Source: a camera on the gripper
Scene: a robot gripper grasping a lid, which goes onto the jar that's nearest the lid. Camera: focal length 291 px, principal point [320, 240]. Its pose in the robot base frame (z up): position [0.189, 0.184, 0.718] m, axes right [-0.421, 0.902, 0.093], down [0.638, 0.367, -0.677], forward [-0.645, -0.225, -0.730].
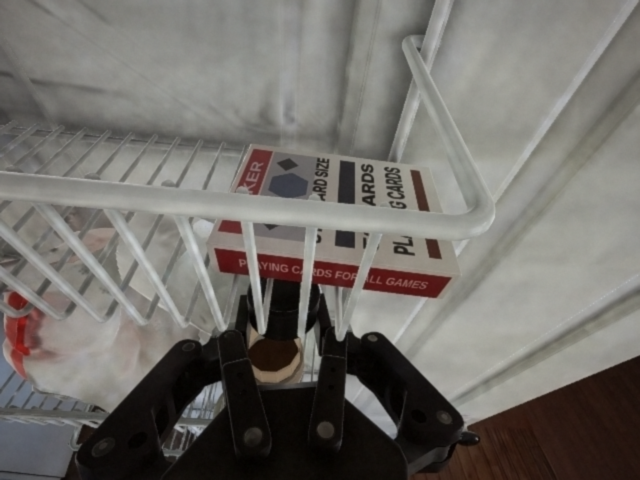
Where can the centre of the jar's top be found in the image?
[272, 344]
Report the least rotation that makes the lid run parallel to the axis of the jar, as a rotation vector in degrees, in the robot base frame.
[-5, 10, 0]
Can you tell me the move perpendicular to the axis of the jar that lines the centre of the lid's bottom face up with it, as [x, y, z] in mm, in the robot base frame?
[16.0, 0.9, 0.0]
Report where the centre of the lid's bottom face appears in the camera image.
[283, 311]
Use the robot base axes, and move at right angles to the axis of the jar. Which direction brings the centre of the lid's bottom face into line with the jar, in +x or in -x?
+x
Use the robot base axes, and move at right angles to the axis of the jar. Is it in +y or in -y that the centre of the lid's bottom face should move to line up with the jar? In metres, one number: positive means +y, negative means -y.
0.0009
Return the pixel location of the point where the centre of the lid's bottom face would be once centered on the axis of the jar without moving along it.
[271, 333]
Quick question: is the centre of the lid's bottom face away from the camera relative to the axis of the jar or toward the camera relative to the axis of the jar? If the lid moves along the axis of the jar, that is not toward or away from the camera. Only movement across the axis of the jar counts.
Away
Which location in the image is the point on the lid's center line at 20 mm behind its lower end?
[284, 289]
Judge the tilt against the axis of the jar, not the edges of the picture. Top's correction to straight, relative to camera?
11° toward the camera.
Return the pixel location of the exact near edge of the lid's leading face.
[285, 341]
